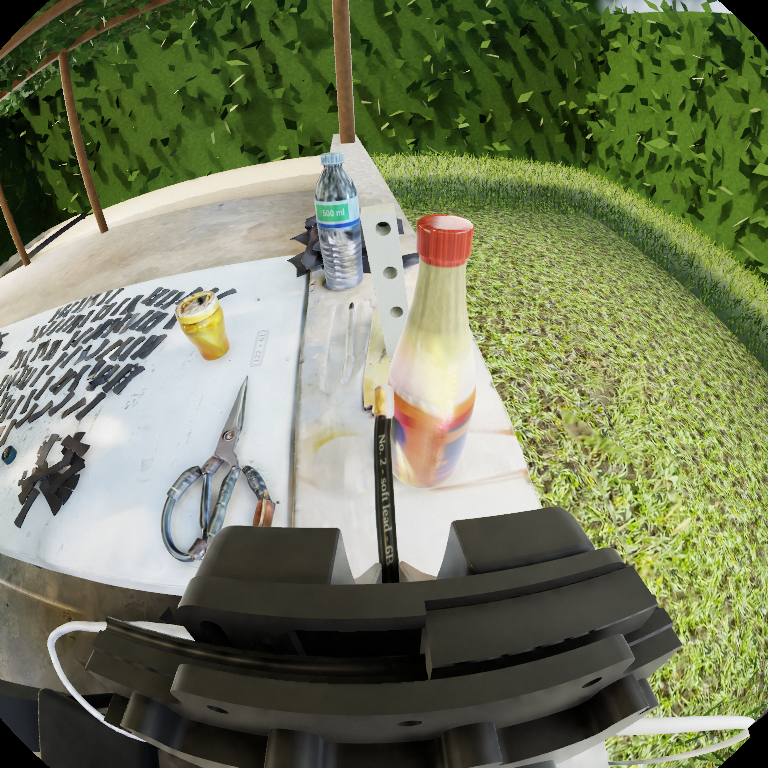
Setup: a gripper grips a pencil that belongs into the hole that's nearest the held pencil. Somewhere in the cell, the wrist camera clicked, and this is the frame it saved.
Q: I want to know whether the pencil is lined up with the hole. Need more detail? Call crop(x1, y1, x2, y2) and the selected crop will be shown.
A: crop(250, 220, 530, 500)
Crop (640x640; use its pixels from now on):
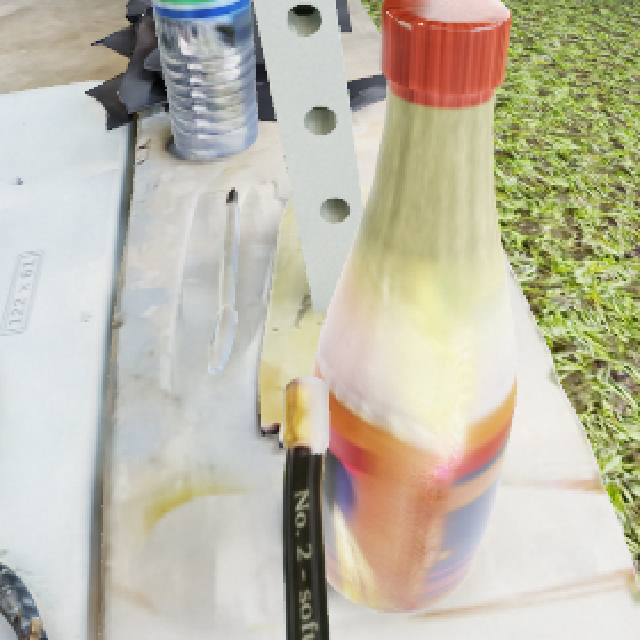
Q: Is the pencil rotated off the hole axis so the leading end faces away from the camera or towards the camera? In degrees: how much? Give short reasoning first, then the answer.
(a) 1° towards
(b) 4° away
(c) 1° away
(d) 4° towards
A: If it were straight, the pencil would be seen about 46° from end-on
It's seen about 50° from end-on
Its back end leans 50 - 46 = 4° away from the camera, so its leading end points towards the camera
So: d
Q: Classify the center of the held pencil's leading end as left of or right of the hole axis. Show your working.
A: Leading end at [306, 388], hole at [320, 121]
Gap along the axis ≈ 153.3 mm
Pushed straight in, it lands at [300, 121]
Its miss has a component of 19.7 px left
Scale that way ≈ 2.41 px/mm
Offset = 19.7 / 2.41 = 8.2 mm
So: Left
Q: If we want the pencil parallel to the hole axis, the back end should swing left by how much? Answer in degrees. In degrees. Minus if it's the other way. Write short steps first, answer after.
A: Leading end at [306, 388]
50 mm back along its center line: [313, 554]
If it were straight, that would be at [309, 547]
The difference has a component of 3.5 px right
At about 4.39 px/mm, that's 3.5 / 4.39 = 0.8 mm
Its back end leans asin(0.8 / 50) = 1° that way, so its leading end points left
So: 1
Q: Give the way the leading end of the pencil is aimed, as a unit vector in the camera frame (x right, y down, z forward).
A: [-0.03, -0.75, 0.66]
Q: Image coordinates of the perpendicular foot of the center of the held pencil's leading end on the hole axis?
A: [336, 388]
